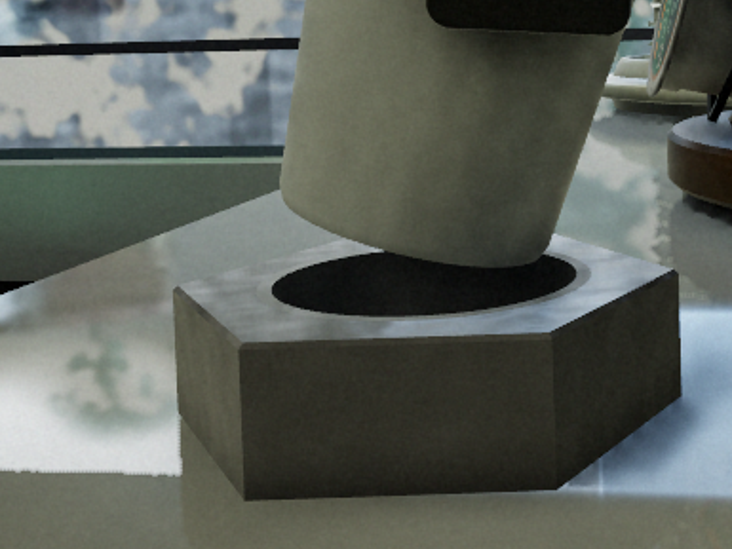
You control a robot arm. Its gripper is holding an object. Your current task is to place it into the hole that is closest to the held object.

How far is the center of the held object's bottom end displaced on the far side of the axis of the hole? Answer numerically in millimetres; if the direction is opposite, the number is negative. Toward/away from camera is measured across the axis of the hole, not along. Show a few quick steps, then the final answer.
Leading end at (413, 223), hole at (426, 277)
Gap along the axis ≈ 6.6 mm
Pushed straight in, it lands at (415, 272)
Its miss has a component of 5.7 px away from the camera
Scale that way ≈ 1.66 px/mm
Offset = 5.7 / 1.66 = 3.4 mm
=> 3.4
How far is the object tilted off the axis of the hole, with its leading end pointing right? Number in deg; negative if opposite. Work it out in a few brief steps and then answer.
Leading end at (413, 223)
20 mm back along its center line: (449, 79)
If it were straight, that would be at (408, 74)
The difference has a component of 40.3 px right
At about 7.6 px/mm, that's 40.3 / 7.6 = 5.3 mm
Its tail end leans asin(5.3 / 20) = 15° that way, so its leading end points left
=> -15
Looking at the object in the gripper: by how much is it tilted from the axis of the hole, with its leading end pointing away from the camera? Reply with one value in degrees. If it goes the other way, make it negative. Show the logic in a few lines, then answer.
If it were straight, the object would be seen about 80° from end-on
It's seen about 76° from end-on
Its tail end leans 80 - 76 = 4° toward the camera, so its leading end points away from the camera
=> 4
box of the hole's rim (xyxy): [271, 246, 576, 316]
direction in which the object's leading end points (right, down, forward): [-0.25, 0.97, 0.08]
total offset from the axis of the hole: 3.7 mm
